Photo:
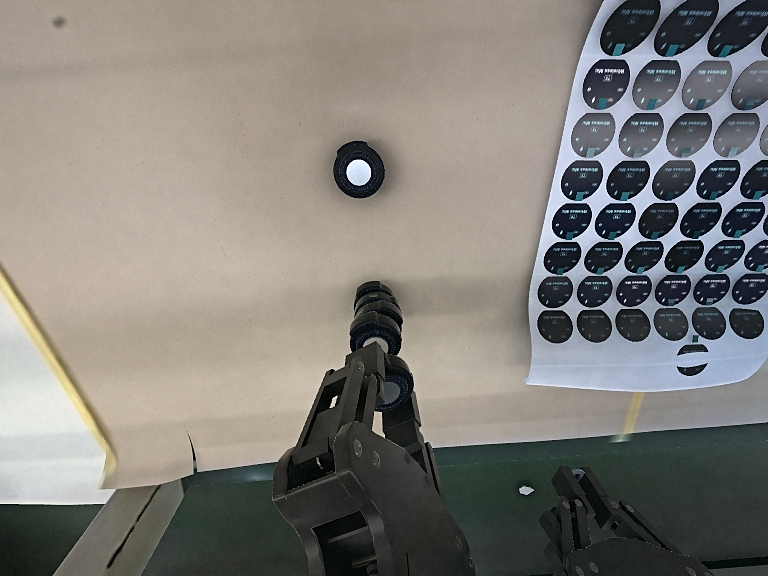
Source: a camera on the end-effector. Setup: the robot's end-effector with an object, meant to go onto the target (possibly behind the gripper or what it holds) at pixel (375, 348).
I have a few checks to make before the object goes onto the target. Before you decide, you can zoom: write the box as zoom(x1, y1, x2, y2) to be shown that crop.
zoom(330, 310, 440, 420)
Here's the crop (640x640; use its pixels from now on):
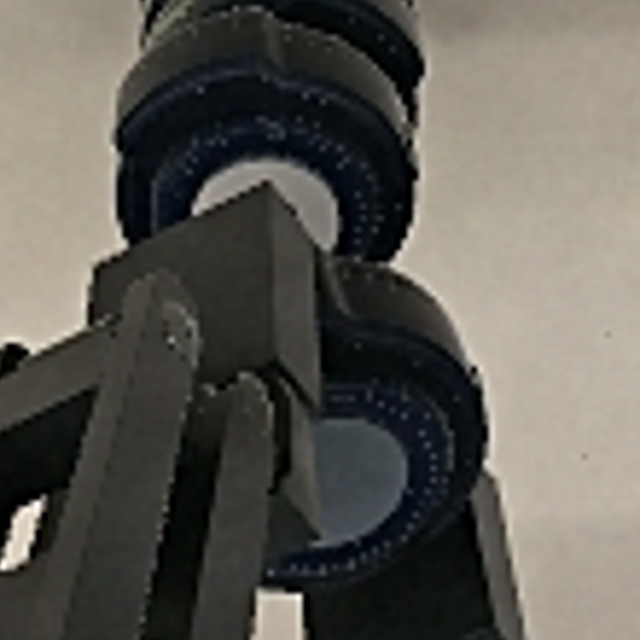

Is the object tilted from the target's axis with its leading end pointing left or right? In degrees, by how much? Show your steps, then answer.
Leading end at (298, 381)
10 mm back along its center line: (317, 459)
If it were straight, that would be at (301, 461)
The difference has a component of 16.6 px right
At about 11.86 px/mm, that's 16.6 / 11.86 = 1.4 mm
Its back end leans asin(1.4 / 10) = 8° that way, so its leading end points left
=> Left, 8 degrees

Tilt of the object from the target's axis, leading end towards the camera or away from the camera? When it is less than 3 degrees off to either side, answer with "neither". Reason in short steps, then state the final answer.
Leading end at (298, 381)
10 mm back along its center line: (317, 459)
If it were straight, that would be at (301, 461)
The difference has a component of 1.2 px towards the camera
At about 9.1 px/mm, that's 1.2 / 9.1 = 0.1 mm
Its back end leans asin(0.1 / 10) = 1° that way, so its leading end points away from the camera
=> neither

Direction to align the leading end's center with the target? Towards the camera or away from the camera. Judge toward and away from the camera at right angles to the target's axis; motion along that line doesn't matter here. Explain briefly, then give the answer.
Leading end at (298, 381), target at (264, 225)
Gap along the axis ≈ 14.8 mm
Pushed straight on, it lands at (294, 277)
Its miss has a component of 53.3 px away from the camera
Scale that way ≈ 8.52 px/mm
Offset = 53.3 / 8.52 = 6.3 mm
=> Towards
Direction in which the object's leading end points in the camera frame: [-0.17, -0.41, 0.90]
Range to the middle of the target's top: 17.8 cm
